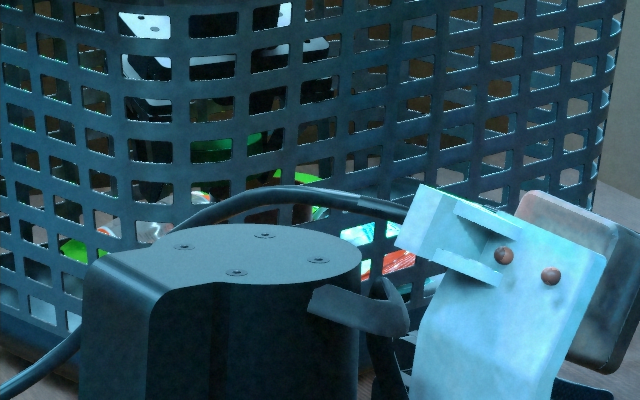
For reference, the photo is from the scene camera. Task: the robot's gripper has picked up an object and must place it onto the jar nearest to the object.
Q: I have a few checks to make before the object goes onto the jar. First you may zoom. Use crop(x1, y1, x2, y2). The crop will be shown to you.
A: crop(50, 0, 440, 390)
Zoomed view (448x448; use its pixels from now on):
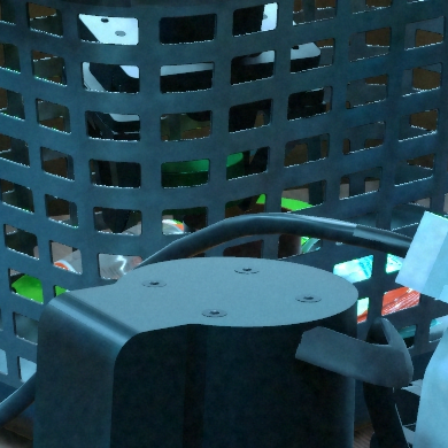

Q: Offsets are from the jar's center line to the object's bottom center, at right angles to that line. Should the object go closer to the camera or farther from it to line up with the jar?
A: Farther

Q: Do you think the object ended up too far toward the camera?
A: Yes

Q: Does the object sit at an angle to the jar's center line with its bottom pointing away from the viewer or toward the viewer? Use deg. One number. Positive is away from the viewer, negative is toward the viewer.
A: -1

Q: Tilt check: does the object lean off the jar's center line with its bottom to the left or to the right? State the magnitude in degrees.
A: 1° right

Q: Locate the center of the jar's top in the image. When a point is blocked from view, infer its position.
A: (242, 218)

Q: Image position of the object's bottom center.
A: (178, 197)

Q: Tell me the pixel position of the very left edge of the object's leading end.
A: (111, 199)

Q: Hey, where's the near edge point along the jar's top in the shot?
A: (242, 235)

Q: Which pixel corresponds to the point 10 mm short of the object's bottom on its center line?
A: (178, 178)

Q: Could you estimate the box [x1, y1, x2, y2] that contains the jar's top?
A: [182, 202, 301, 235]

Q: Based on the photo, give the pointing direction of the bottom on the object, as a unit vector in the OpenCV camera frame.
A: [0.02, 0.96, 0.27]

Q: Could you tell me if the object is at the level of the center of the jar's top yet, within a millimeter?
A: no

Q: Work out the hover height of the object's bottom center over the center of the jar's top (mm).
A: 14

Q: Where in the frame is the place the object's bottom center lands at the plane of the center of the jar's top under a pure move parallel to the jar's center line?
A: (178, 224)

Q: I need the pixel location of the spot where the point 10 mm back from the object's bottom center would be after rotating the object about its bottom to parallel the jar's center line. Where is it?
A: (178, 178)

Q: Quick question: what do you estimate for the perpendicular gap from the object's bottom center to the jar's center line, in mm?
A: 33
